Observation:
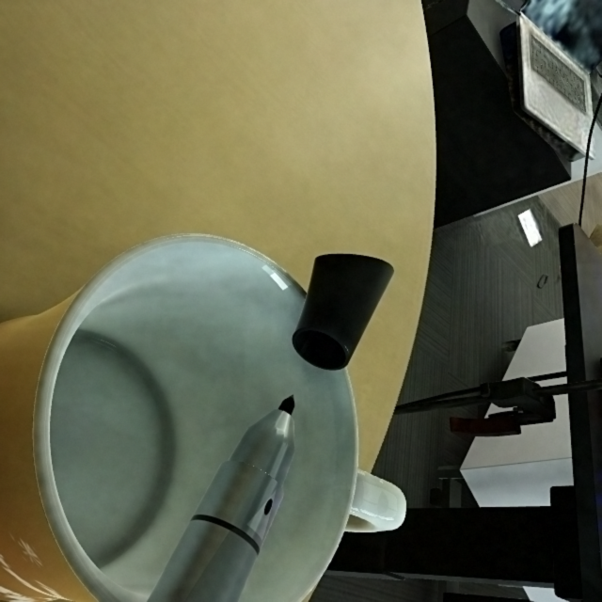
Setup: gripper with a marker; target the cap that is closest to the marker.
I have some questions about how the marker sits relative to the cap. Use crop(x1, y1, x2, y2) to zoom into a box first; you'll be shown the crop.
crop(220, 300, 430, 510)
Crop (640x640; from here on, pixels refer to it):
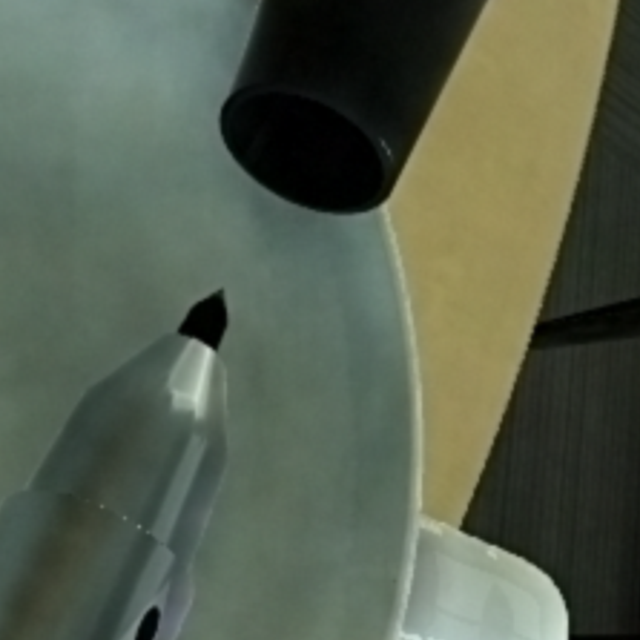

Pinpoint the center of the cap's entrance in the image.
(306, 151)

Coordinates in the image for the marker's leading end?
(223, 286)

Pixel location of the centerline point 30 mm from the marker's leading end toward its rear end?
(57, 630)

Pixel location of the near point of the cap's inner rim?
(330, 105)

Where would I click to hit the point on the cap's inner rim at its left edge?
(232, 112)

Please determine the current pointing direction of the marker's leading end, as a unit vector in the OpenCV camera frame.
[0.37, -0.67, 0.64]

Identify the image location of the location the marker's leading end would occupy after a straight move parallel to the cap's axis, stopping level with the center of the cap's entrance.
(302, 136)

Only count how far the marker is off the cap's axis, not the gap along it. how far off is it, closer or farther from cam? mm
closer, 2 mm

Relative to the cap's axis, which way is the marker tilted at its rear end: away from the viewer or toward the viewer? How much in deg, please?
away, 0.2°

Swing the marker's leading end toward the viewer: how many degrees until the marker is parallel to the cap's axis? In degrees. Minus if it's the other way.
-0.2

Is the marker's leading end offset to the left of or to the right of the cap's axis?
left

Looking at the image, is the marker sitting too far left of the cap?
Yes
